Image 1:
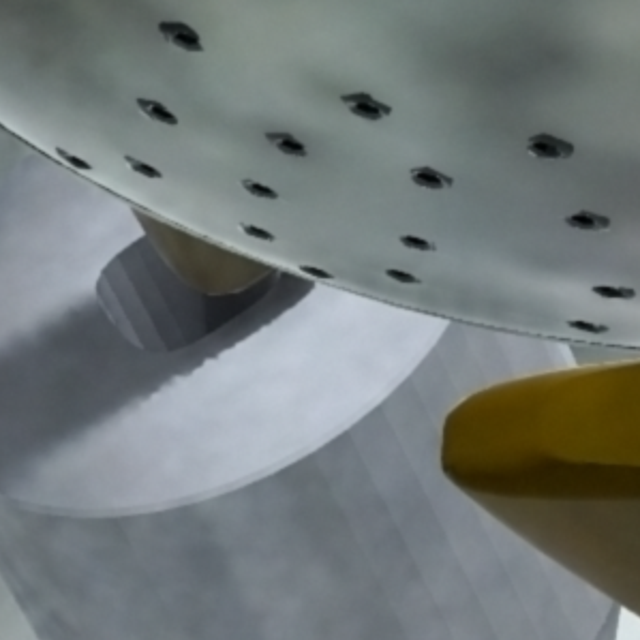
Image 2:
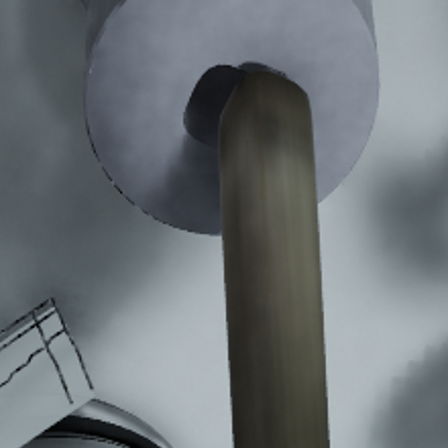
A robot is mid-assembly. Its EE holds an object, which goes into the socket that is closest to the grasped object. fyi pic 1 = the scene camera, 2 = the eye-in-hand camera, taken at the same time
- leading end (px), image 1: (248,239)
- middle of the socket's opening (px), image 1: (188,275)
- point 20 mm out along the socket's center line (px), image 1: (121,147)
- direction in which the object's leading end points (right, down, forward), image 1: [0.36, 0.66, 0.66]
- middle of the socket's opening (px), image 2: (230,111)
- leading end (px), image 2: (264,104)
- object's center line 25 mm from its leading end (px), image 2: (267,185)
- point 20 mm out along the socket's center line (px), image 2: (232,172)
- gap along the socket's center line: 3.8 mm
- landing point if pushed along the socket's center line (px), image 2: (263,93)
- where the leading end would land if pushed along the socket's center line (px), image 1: (261,263)
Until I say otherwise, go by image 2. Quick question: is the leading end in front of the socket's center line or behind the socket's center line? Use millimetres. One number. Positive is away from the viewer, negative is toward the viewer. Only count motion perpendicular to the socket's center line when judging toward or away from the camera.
-3.5
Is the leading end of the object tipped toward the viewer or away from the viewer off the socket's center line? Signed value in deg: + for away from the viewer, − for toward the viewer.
-1
